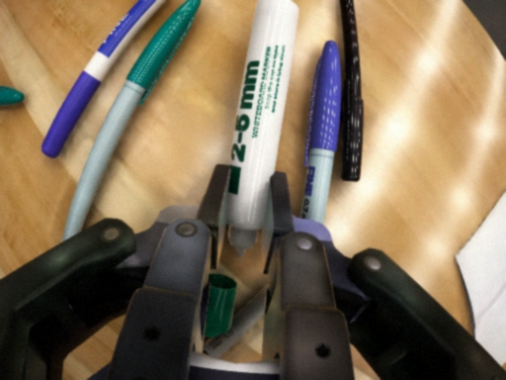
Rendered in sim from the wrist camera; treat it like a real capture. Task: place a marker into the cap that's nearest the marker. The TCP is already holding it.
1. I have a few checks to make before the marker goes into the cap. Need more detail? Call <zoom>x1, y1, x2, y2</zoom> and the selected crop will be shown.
<zoom>150, 160, 330, 340</zoom>
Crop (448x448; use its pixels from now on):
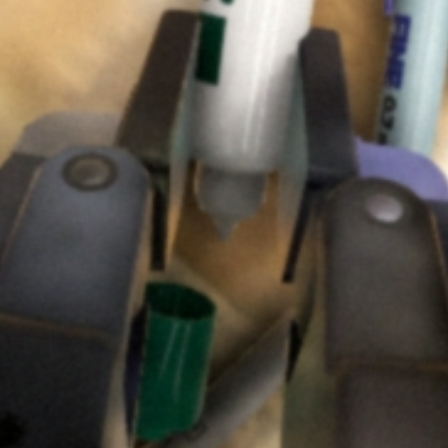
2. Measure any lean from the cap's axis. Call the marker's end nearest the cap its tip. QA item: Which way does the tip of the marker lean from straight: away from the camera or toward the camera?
The tip leans 8° away from the camera.
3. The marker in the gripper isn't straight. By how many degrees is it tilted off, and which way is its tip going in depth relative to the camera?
8°, tip away from the camera
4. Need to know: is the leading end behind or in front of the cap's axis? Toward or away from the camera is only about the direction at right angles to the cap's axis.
Behind
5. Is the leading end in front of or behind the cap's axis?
Behind
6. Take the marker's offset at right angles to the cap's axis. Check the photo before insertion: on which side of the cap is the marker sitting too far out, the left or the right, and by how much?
The right, 5.7 mm
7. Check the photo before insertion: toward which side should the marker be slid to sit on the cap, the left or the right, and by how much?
The left, 5.7 mm
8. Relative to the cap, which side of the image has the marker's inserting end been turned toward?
Right
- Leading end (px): (223,240)
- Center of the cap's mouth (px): (174,300)
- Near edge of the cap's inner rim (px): (168,317)
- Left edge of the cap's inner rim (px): (134,289)
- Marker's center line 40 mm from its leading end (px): (258,7)
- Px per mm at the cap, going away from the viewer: 2.4
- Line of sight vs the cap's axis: 65°
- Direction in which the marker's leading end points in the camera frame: [-0.15, 0.97, 0.19]
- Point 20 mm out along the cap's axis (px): (200,192)
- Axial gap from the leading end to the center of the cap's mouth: 11.9 mm
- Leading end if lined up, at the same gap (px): (189,238)
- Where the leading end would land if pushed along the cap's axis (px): (208,300)
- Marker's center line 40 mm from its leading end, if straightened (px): (281,11)
